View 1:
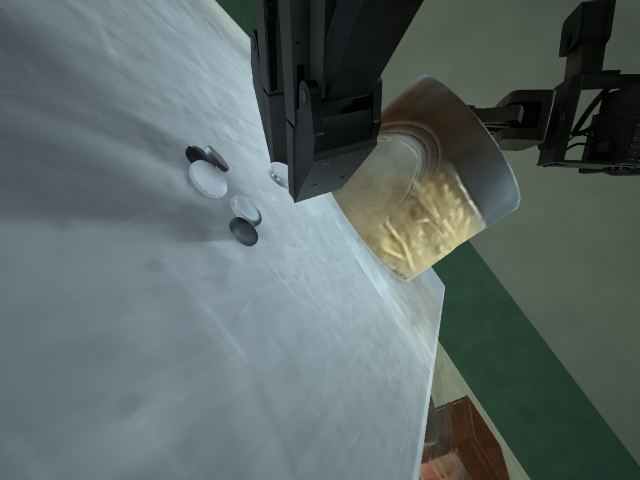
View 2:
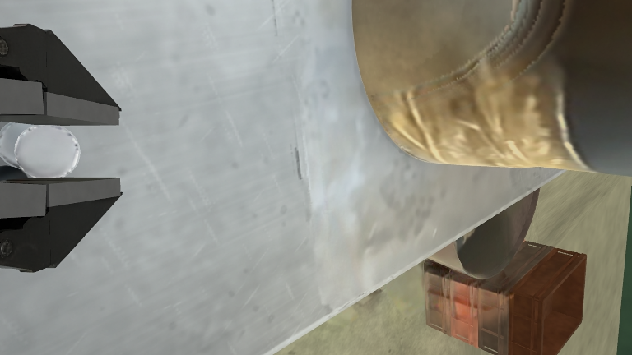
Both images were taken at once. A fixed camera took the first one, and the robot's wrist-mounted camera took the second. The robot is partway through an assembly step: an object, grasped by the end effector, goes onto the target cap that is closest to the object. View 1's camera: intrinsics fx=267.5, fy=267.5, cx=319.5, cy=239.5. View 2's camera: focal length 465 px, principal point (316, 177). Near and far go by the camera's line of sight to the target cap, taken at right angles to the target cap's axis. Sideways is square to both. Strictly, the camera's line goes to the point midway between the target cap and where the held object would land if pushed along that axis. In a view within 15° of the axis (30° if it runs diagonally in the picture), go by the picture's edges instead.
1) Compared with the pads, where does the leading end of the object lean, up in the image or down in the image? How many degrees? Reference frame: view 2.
Can't tell exactly from this view: probably between 21° up and 8° down. I'd look again from closer, or from another side.
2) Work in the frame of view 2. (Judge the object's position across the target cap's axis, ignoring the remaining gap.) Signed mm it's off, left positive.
-1 mm
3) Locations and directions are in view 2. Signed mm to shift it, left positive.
1 mm
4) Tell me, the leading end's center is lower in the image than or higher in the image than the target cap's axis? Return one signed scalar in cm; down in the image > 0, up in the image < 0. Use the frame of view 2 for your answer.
0.0
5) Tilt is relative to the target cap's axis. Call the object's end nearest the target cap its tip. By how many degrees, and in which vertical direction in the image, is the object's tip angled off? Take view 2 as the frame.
6° down
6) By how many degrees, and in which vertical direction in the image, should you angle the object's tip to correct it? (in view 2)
6° up
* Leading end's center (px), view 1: (285, 178)
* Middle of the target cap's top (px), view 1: (248, 208)
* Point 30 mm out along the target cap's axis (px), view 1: (290, 172)
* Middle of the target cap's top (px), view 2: (27, 144)
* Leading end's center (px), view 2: (48, 151)
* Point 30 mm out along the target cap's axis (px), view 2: (49, 153)
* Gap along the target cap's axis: 2.6 cm
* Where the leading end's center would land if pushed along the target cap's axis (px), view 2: (30, 144)
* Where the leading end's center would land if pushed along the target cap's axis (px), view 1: (249, 209)
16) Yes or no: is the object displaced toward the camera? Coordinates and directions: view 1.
No
